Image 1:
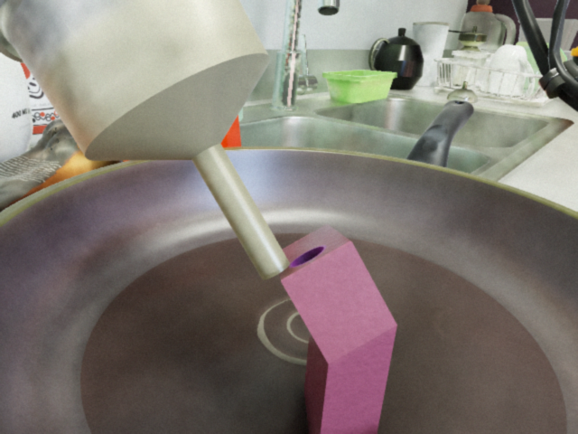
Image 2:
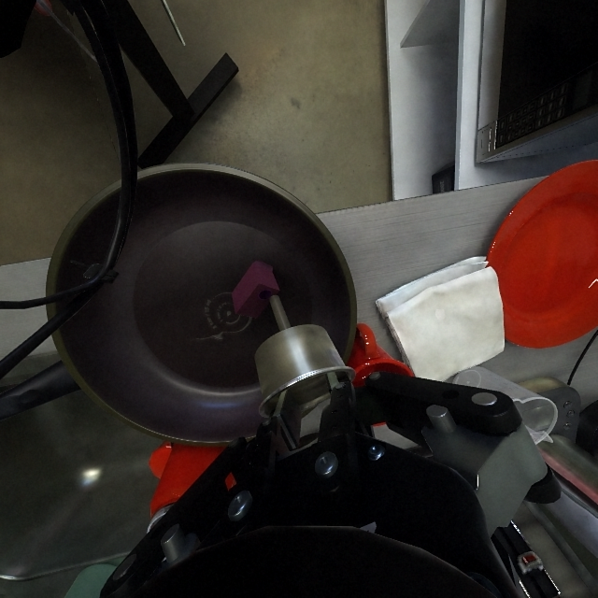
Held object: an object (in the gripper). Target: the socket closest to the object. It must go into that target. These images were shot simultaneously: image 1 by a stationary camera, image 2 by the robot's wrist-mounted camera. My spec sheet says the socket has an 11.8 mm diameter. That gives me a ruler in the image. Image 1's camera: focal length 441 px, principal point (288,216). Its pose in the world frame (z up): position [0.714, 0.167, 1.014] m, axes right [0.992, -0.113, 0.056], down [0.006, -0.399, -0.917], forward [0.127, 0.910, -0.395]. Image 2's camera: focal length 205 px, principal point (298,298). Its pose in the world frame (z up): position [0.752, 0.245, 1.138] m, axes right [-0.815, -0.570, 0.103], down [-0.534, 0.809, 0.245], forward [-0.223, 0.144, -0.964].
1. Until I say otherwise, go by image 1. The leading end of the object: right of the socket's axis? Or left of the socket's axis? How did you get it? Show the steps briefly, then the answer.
Leading end at (276,271), socket at (307,256)
Gap along the axis ≈ 0.6 mm
Pushed straight in, it lands at (277,272)
Its miss has a component of 34.7 px left
Scale that way ≈ 3.2 px/mm
Offset = 34.7 / 3.2 = 10.8 mm
Final answer: Left

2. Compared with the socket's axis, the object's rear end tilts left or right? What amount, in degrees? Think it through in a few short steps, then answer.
Leading end at (276,271)
50 mm back along its center line: (193,129)
If it were straight, that would be at (194,128)
The difference has a component of 1.4 px left
At about 3.35 px/mm, that's 1.4 / 3.35 = 0.4 mm
Its rear end leans asin(0.4 / 50) = 0° that way
Final answer: 0°

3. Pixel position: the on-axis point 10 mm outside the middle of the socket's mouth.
(292,228)

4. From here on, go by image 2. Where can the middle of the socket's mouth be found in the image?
(265,294)

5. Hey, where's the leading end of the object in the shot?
(274,298)

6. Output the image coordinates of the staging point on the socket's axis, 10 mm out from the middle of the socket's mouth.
(267,302)

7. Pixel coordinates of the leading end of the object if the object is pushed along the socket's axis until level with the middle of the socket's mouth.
(274,298)
